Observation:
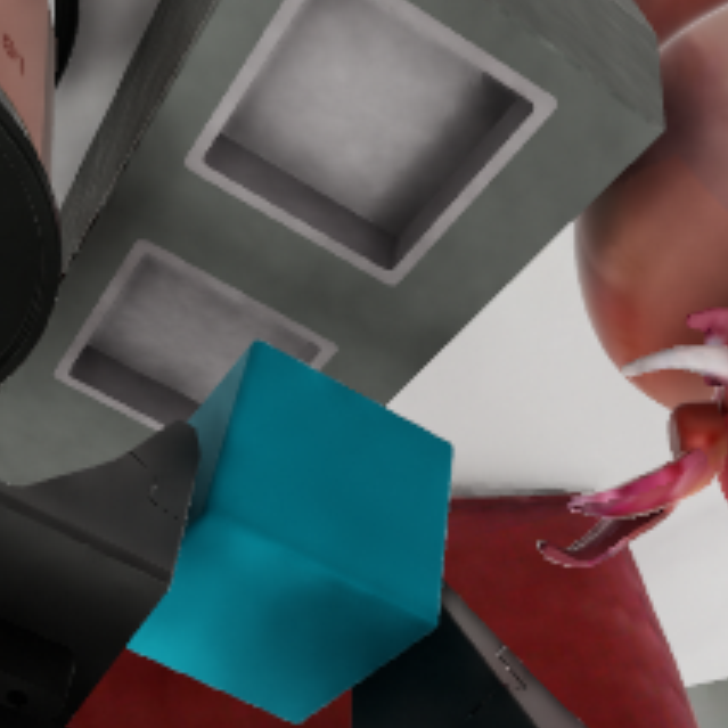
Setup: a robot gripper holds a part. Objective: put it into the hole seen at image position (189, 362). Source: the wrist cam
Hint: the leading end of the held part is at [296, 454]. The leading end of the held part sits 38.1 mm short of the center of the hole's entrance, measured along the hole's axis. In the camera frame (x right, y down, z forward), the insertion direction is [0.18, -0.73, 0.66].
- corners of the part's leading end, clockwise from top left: [261, 325], [457, 443], [325, 559], [150, 464]
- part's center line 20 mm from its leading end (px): [275, 535]
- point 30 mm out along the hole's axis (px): [153, 458]
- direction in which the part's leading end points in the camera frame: [0.18, -0.73, 0.66]
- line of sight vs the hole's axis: 44°
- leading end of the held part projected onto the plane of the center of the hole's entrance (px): [329, 325]

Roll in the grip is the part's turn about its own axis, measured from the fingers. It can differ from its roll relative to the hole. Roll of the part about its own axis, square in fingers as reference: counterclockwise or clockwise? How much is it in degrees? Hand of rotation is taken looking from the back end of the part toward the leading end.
0°

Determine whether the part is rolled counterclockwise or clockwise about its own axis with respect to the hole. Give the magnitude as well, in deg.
0°

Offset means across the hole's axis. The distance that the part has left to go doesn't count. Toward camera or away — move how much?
22.4 mm away from the camera.

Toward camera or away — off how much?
22.4 mm toward the camera.

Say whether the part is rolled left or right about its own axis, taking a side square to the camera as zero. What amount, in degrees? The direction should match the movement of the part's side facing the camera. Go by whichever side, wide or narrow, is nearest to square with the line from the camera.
21° right
